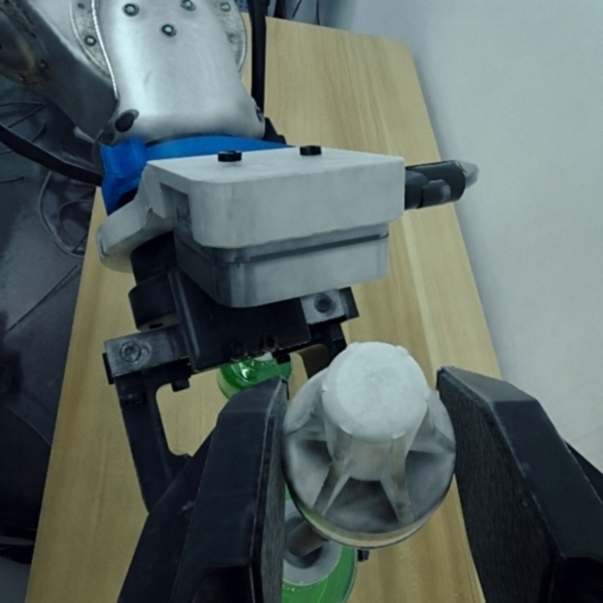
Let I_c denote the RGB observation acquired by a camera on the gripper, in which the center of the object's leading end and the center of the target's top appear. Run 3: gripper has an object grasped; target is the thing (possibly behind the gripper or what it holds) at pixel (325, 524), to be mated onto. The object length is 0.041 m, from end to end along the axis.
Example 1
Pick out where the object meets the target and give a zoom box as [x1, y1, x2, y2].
[240, 333, 510, 603]
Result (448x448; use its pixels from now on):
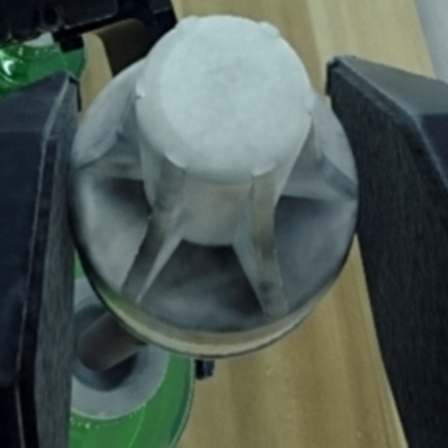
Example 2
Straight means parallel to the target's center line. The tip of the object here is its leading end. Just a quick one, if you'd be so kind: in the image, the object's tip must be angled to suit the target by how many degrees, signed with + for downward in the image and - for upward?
+4°
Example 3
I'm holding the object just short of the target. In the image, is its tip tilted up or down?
Up
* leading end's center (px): (204, 216)
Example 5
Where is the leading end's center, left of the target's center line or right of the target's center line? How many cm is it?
left, 0.16 cm
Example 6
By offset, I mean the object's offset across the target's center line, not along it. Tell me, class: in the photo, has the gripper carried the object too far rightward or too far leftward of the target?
It has carried it too far leftward.
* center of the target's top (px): (141, 317)
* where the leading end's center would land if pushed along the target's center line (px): (129, 281)
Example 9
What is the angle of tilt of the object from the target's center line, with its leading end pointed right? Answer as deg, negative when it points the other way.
16
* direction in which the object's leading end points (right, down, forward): [0.07, 0.47, 0.88]
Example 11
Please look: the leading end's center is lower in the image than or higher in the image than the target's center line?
higher
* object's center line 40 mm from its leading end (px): (224, 94)
